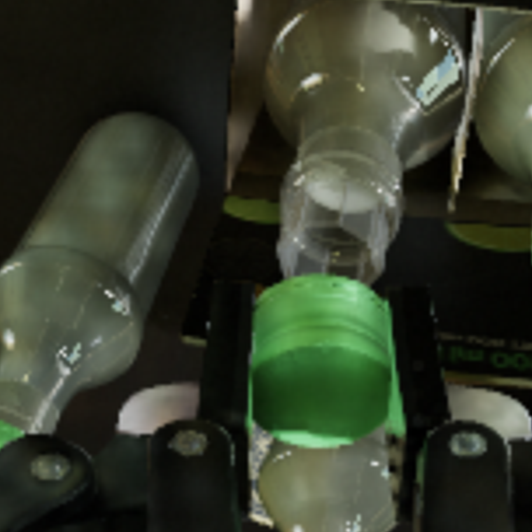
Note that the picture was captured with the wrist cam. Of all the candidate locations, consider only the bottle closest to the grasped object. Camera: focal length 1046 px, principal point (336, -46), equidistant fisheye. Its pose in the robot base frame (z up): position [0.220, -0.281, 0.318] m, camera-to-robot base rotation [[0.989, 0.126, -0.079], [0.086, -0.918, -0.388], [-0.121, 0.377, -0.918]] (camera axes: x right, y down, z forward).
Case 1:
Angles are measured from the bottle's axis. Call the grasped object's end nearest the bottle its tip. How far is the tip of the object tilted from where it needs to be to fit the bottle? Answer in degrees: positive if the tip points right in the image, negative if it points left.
-9.2°
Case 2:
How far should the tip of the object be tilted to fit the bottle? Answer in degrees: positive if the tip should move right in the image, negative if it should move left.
+9.2°
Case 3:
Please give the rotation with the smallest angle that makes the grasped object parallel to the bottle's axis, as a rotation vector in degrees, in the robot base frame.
[0, -9, 0]
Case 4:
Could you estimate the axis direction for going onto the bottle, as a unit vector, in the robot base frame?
[0.00, 0.00, -1.00]
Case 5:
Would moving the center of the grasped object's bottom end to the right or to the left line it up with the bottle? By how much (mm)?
0.4 mm left
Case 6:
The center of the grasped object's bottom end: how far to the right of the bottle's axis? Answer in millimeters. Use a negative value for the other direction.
+0.4
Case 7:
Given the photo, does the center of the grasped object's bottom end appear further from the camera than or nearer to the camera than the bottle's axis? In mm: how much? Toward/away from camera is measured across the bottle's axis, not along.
0.2 mm nearer
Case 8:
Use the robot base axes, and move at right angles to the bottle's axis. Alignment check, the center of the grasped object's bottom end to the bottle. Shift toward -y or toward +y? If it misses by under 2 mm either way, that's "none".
none
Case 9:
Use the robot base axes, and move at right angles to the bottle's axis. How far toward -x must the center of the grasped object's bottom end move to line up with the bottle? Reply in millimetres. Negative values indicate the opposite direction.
+0.4
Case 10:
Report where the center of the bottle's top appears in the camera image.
(329, 261)
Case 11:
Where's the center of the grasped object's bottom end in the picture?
(317, 327)
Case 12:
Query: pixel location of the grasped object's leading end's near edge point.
(328, 273)
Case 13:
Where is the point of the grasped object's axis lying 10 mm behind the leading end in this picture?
(319, 367)
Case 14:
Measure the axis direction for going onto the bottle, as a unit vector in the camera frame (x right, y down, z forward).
[0.12, -0.38, 0.92]
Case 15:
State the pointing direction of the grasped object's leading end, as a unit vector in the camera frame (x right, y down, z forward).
[-0.04, -0.39, 0.92]
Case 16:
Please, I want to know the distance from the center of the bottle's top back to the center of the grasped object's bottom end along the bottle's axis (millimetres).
18.8
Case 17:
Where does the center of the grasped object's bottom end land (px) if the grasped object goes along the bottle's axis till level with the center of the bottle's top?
(331, 260)
